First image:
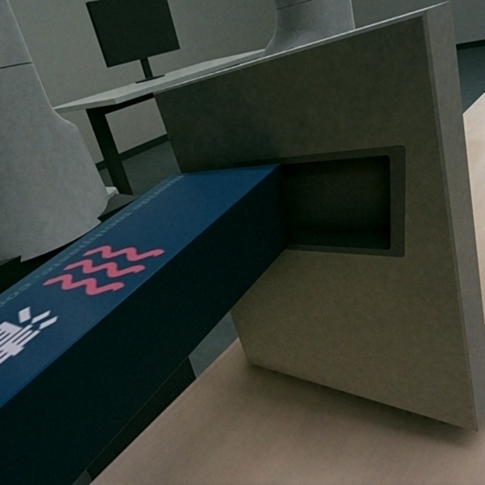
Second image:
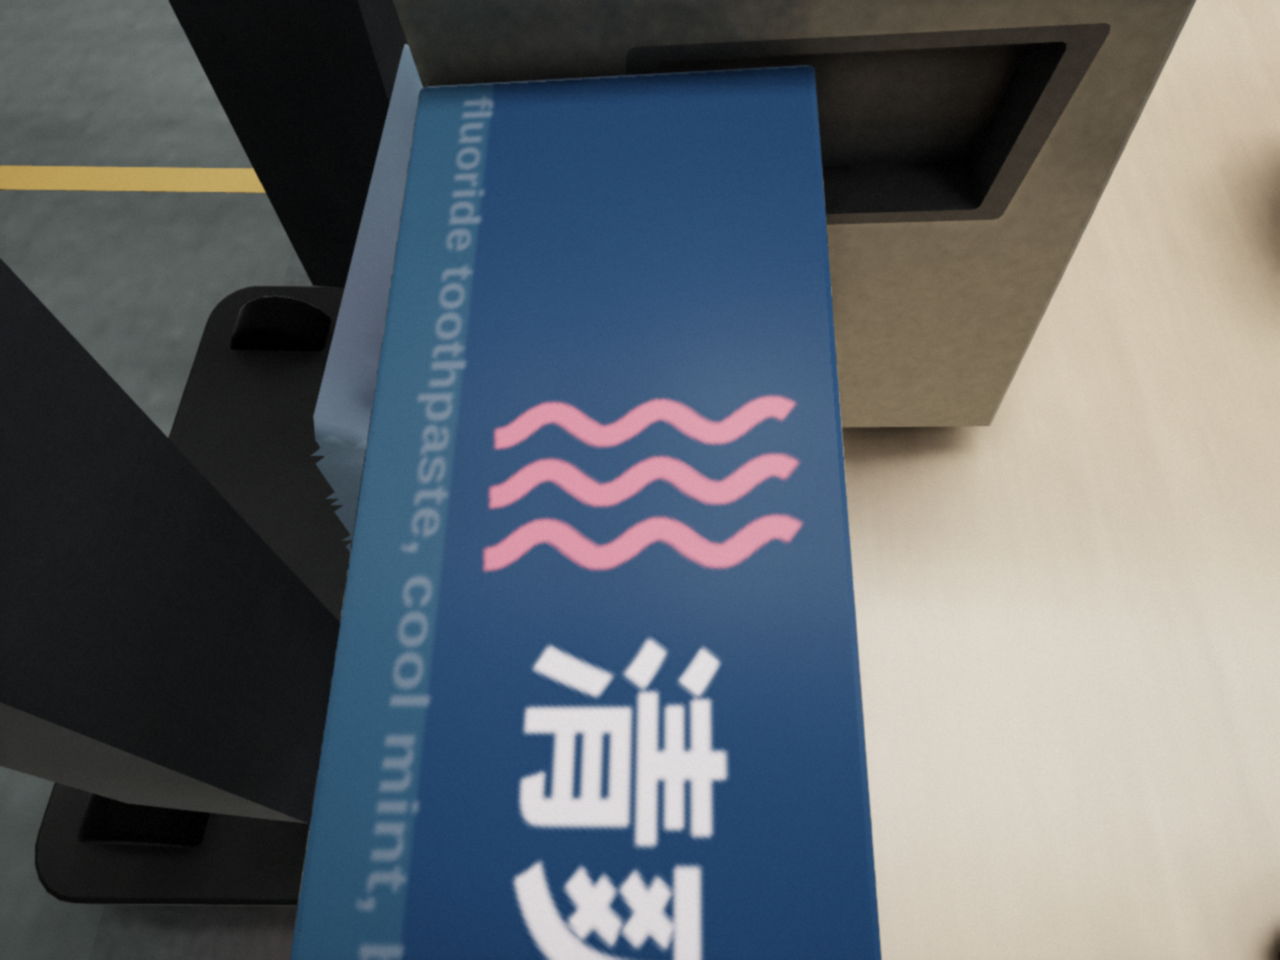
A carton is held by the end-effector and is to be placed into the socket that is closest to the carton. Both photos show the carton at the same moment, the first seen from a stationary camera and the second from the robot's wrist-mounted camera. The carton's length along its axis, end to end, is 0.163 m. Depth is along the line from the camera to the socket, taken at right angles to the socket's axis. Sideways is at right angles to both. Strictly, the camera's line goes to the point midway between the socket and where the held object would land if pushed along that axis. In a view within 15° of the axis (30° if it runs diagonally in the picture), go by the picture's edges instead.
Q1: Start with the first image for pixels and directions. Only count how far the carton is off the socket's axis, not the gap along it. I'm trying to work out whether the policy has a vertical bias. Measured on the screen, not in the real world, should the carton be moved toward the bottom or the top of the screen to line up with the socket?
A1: Bottom
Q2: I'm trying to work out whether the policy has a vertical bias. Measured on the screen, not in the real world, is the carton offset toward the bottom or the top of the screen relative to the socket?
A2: Top
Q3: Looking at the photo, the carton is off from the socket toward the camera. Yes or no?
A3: No
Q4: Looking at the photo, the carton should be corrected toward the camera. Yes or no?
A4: Yes
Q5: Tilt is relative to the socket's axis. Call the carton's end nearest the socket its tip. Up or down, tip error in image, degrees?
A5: Up 5°
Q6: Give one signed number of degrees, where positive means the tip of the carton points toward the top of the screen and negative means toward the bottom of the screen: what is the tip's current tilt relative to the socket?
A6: 5
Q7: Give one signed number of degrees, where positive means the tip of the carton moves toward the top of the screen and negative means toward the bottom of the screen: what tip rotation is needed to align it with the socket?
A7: -5
